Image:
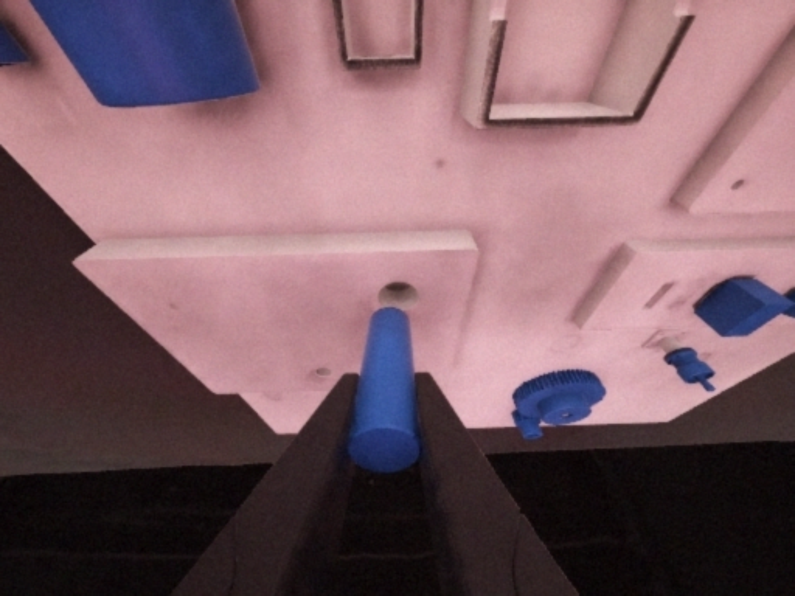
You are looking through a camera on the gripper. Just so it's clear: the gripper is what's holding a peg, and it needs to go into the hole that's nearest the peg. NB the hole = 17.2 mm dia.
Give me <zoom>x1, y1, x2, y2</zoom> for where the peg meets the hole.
<zoom>200, 240, 480, 520</zoom>
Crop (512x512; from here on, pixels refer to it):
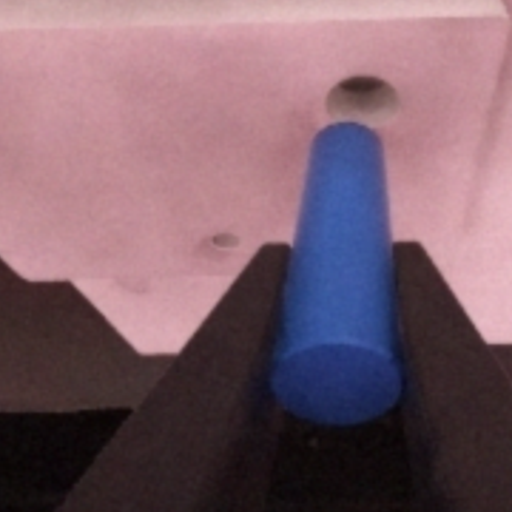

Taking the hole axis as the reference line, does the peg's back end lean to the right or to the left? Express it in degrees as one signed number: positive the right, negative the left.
-1

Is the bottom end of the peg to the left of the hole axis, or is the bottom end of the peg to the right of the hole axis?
left

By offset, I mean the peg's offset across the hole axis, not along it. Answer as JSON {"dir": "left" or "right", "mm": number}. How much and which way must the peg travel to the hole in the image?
{"dir": "right", "mm": 3.6}

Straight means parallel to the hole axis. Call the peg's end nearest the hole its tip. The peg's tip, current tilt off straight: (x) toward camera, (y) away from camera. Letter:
y

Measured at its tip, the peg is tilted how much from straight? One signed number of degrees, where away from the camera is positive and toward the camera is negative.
+17°
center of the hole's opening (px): (362, 104)
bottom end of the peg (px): (346, 153)
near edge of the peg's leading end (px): (346, 120)
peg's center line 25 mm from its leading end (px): (343, 236)
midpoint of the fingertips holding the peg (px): (351, 252)
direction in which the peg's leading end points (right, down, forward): [-0.01, -0.45, 0.89]
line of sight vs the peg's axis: 32°
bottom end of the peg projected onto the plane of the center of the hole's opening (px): (346, 104)
